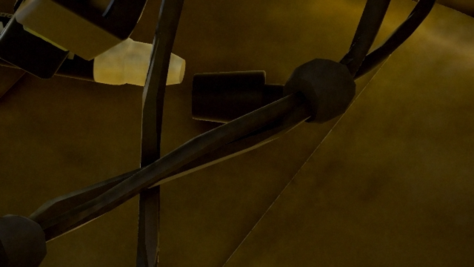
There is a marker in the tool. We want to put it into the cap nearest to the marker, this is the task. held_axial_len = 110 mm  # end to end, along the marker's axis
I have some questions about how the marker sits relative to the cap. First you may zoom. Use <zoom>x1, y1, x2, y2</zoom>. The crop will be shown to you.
<zoom>60, 0, 240, 180</zoom>
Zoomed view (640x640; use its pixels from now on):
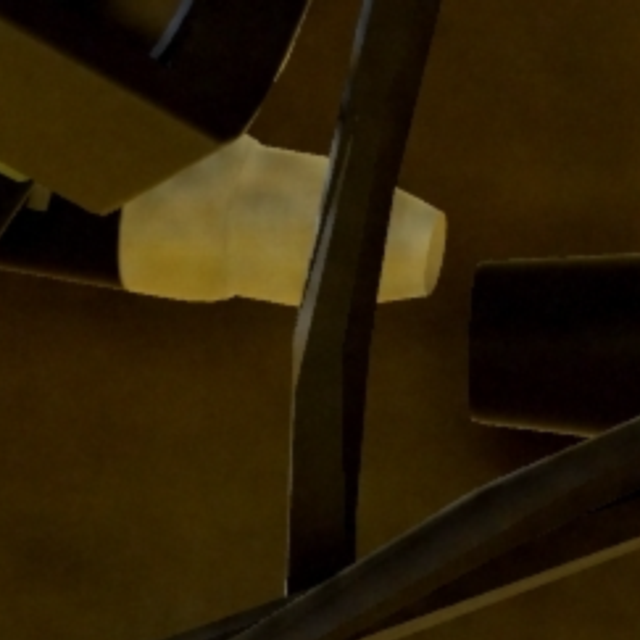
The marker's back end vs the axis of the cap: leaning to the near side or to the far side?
Far side
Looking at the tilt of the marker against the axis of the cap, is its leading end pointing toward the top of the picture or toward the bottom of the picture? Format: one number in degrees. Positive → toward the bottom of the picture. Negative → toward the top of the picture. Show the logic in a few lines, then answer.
Leading end at x=435, y=253
20 mm back along its center line: x=231, y=217
If it were straight, that would be at x=224, y=245
The difference has a component of 29.1 px toward the top of the picture
At about 10.56 px/mm, that's 29.1 / 10.56 = 2.8 mm
Its back end leans asin(2.8 / 20) = 8° that way, so its leading end points toward the bottom of the picture
Answer: 8
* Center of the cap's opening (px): x=477, y=341
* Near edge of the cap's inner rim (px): x=472, y=342
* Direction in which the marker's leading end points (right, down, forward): [0.97, 0.18, -0.15]
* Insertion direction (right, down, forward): [1.00, 0.04, -0.05]
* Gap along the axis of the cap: 4.3 mm
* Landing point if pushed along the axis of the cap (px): x=480, y=255
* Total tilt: 10 degrees
